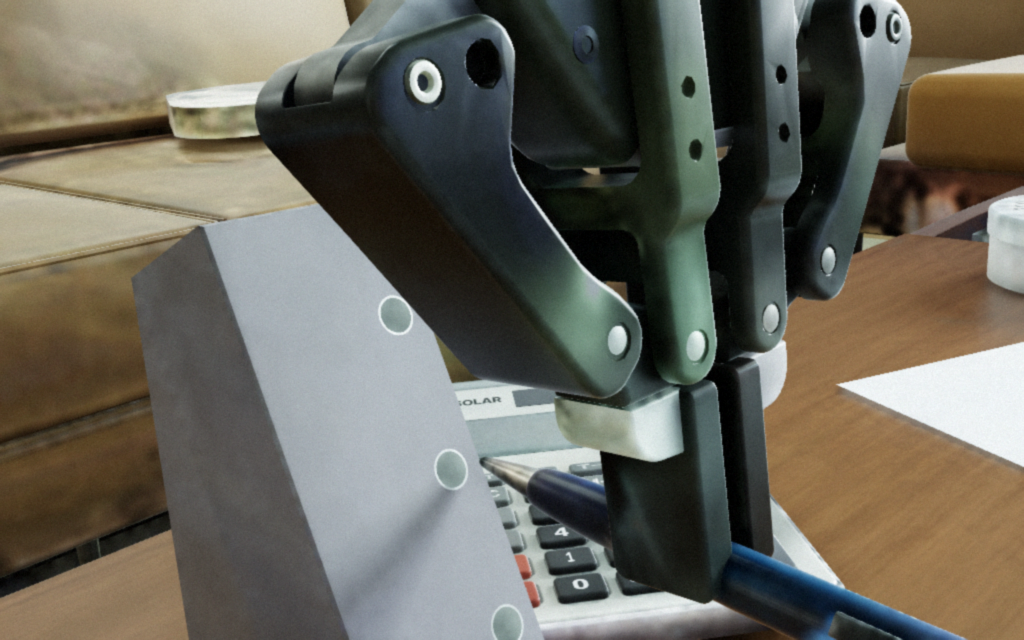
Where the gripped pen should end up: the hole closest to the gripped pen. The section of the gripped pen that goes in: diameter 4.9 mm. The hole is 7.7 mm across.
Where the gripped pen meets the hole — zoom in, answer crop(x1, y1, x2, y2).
crop(420, 350, 610, 540)
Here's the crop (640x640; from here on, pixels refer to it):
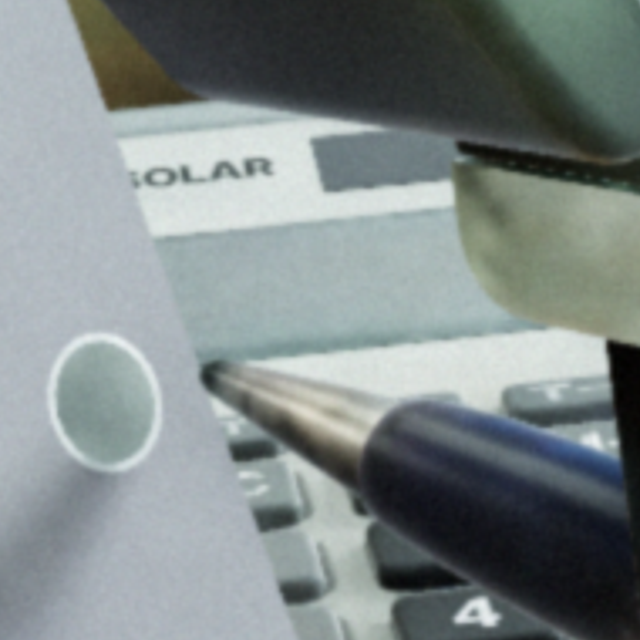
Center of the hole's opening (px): (105, 402)
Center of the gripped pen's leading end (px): (206, 371)
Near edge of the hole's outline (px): (57, 415)
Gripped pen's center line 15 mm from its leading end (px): (373, 446)
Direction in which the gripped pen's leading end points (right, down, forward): [-0.69, -0.21, 0.69]
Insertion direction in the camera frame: [-0.63, 0.26, 0.73]
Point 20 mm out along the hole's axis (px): (309, 346)
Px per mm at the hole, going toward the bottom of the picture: 16.2
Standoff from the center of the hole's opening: 3 mm
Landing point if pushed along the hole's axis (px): (181, 378)
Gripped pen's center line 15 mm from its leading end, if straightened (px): (359, 329)
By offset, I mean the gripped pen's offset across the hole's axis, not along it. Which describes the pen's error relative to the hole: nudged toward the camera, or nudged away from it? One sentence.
It's nudged away from the camera.
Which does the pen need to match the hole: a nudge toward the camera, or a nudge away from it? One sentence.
It needs a nudge toward the camera.
